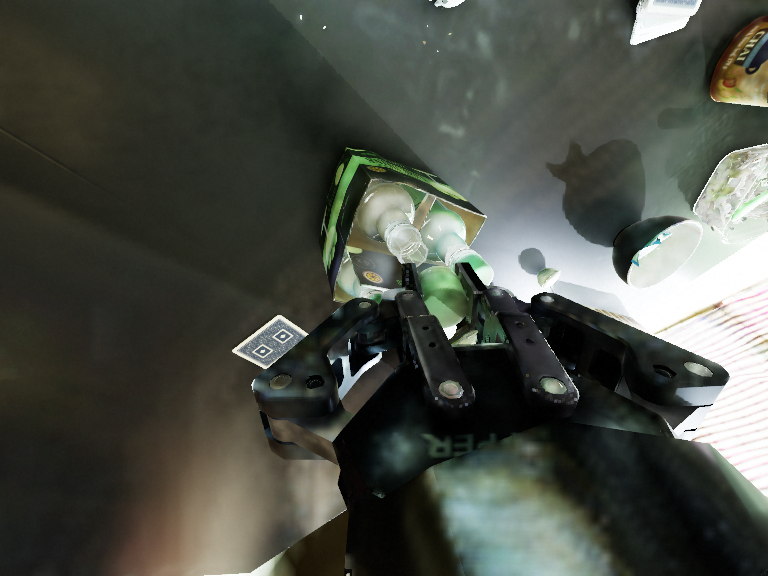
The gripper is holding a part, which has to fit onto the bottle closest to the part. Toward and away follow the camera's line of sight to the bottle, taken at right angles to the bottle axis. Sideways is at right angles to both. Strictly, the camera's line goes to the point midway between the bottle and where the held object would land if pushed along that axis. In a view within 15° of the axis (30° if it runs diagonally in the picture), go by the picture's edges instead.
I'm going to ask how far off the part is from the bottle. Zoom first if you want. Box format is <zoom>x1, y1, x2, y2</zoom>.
<zoom>380, 190, 520, 330</zoom>
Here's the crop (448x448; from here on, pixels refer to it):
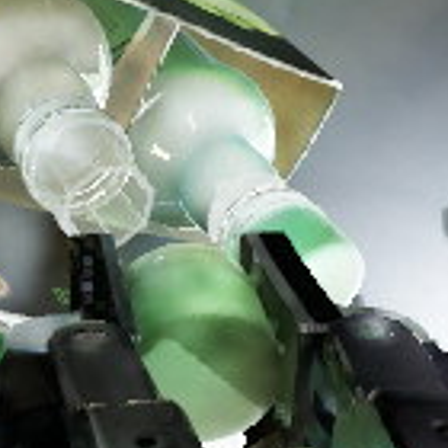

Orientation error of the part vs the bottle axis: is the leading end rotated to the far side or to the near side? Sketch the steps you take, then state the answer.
Leading end at (179, 306)
20 mm back along its center line: (200, 372)
If it were straight, that would be at (230, 380)
The difference has a component of 19.1 px to the near side
At about 4.28 px/mm, that's 19.1 / 4.28 = 4.5 mm
Its rear end leans asin(4.5 / 20) = 13° that way, so its leading end points to the far side
Final answer: far side

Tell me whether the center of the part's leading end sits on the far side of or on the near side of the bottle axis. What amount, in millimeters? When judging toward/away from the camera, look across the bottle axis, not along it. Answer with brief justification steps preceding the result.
Leading end at (179, 306), bottle at (108, 209)
Gap along the axis ≈ 37.8 mm
Pushed straight on, it lands at (105, 198)
Its miss has a component of 9.7 px to the near side
Scale that way ≈ 3.93 px/mm
Offset = 9.7 / 3.93 = 2.5 mm
Final answer: near side, 2.5 mm

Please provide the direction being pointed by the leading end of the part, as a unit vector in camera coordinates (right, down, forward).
[-0.01, -0.52, 0.86]

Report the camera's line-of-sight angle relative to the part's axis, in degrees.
32°
